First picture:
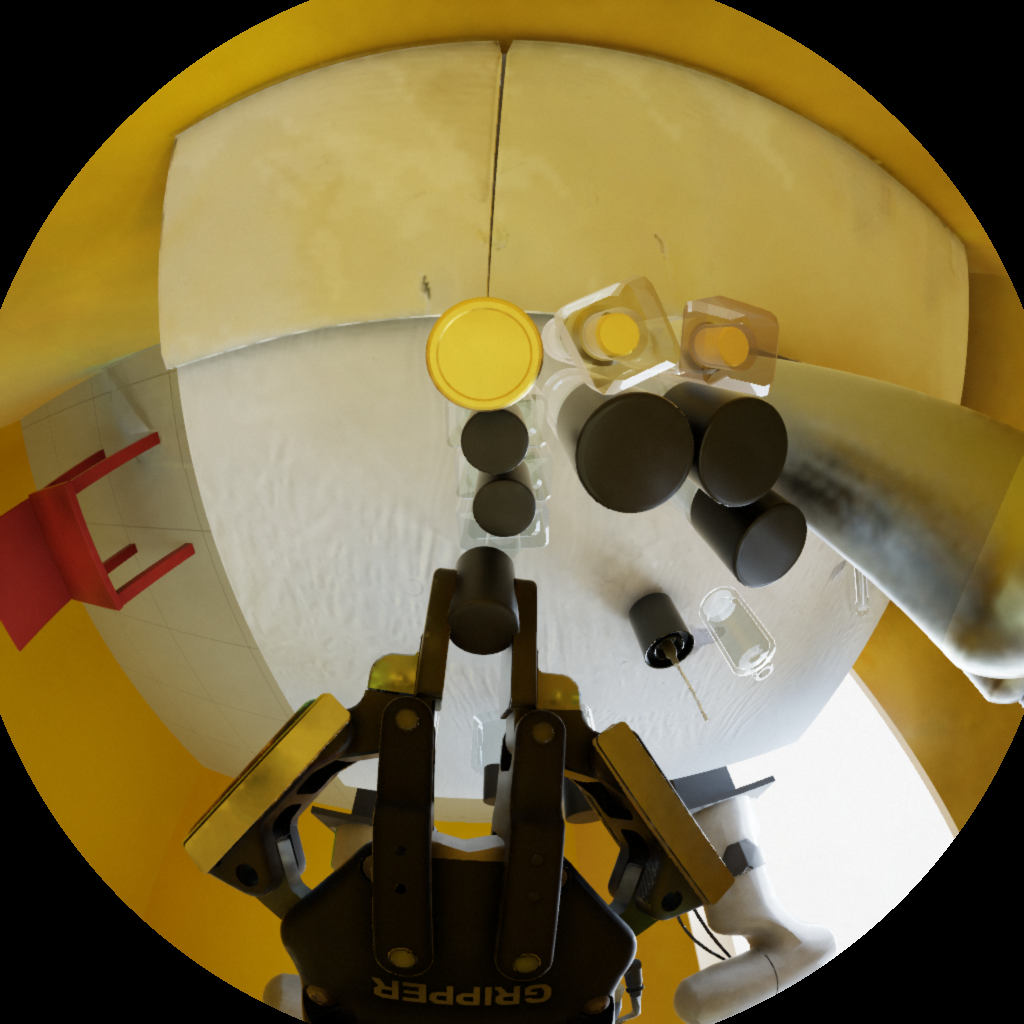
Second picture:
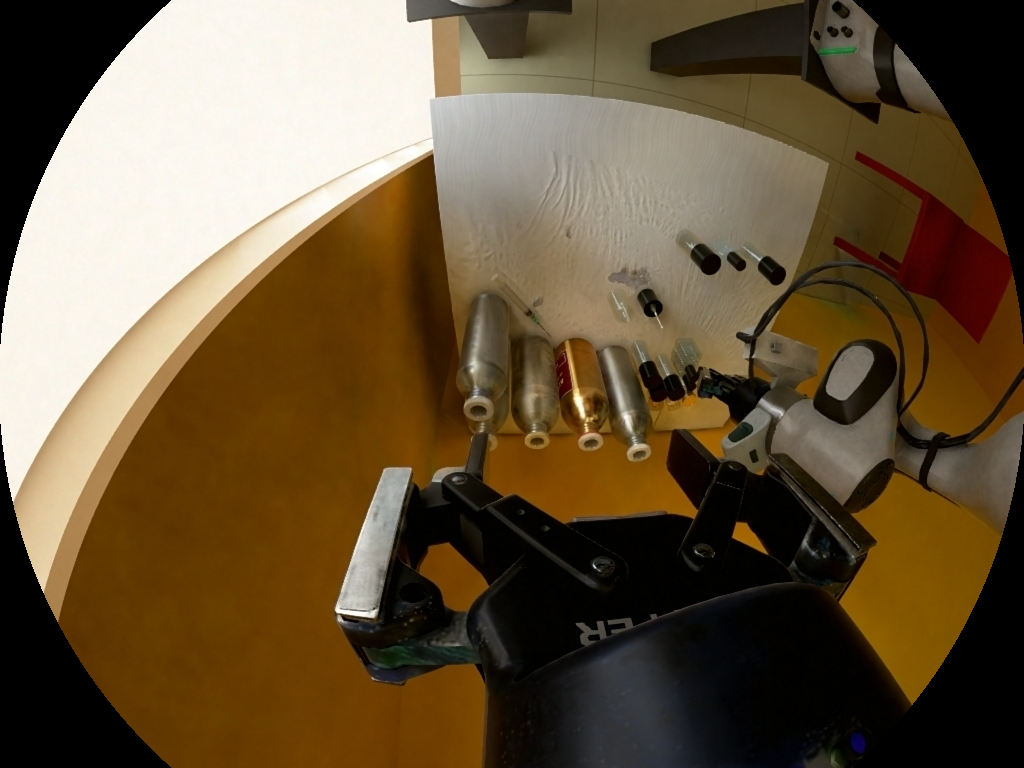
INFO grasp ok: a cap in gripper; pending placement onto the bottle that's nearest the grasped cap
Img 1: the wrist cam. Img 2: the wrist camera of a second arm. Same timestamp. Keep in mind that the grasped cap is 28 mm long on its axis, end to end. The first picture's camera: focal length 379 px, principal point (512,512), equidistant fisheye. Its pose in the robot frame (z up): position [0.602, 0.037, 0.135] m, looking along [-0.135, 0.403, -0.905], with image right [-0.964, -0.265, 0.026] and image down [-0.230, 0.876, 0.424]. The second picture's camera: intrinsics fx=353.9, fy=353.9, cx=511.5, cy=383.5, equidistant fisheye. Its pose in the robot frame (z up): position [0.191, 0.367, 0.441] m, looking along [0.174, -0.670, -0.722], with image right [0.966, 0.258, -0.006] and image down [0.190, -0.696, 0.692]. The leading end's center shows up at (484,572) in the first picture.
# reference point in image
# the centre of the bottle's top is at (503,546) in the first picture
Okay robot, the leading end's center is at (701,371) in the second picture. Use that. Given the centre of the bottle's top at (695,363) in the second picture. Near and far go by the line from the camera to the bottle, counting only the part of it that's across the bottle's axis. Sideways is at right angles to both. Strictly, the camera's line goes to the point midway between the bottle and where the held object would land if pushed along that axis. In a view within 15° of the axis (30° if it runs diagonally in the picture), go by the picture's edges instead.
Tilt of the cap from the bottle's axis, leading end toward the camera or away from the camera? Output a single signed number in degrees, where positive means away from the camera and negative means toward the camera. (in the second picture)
0

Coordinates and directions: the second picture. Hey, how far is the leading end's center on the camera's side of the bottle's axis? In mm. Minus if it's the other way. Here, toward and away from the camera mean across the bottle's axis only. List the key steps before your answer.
The second picture: leading end at (701,371), bottle at (695,363)
The first picture: leading end at (484,572), bottle at (503,546)
Let g be the gap along the axis, d the offset away from the second picture's camera, and s the offset to the right in the second picture
s ≈ 3.7 mm
In the second picture it looks 16.9 mm out along the axis: 0.74 g + 0.67 d = 16.9
In the first picture it looks 8.3 mm out along the axis: 0.5 g - 0.65 d + 0.57 s = 8.3
Solving: g = 18.5 mm, d = 4.7 mm
So: -4.7
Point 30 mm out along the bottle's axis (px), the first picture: (503,597)
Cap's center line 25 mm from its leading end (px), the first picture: (482,624)
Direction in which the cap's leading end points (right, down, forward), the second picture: [0.02, -0.70, 0.71]
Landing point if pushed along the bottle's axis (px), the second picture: (698,364)
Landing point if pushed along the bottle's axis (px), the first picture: (486,543)

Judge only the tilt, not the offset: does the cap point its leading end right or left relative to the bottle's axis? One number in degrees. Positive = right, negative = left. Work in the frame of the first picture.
-1
